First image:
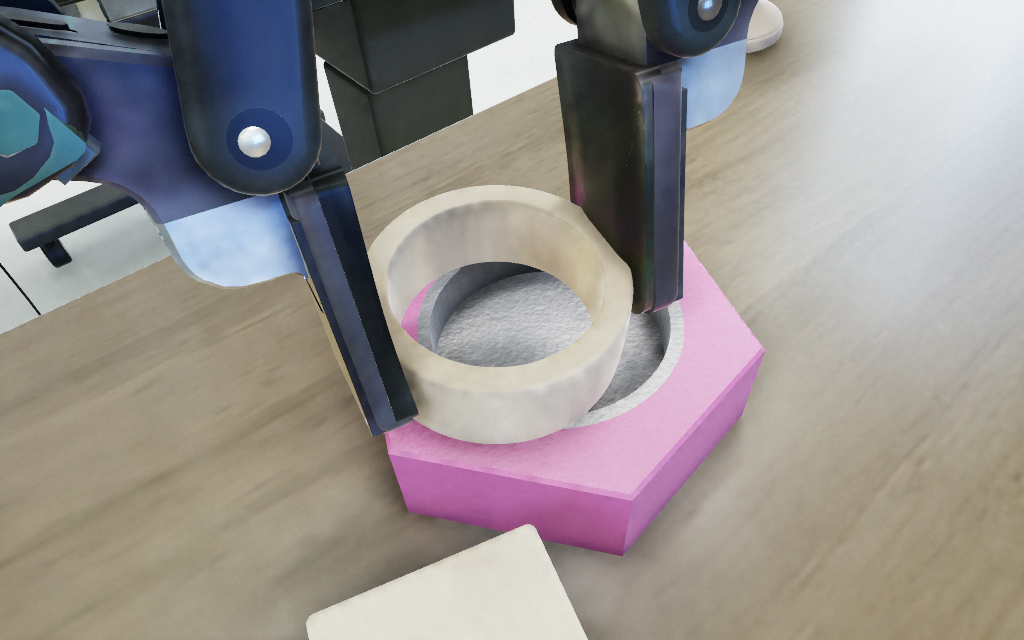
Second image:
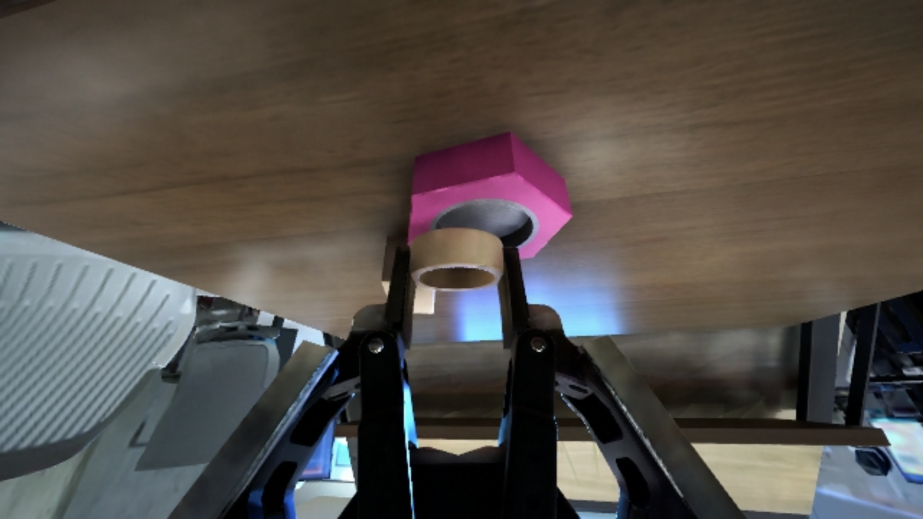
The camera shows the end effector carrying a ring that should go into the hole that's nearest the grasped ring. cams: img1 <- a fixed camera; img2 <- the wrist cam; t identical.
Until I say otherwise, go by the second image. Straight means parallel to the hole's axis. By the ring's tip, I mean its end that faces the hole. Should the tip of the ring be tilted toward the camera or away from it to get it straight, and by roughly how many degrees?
Away from the camera, 6°
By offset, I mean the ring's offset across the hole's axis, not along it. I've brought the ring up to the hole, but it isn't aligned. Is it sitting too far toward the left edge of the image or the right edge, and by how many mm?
The left edge, 12 mm
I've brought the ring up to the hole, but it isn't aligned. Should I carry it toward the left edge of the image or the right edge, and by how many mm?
The right edge, 12 mm
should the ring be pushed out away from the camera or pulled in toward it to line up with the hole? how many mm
pulled in toward the camera, 3 mm
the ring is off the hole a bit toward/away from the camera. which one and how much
away, 3 mm
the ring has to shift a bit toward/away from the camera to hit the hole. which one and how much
toward, 3 mm
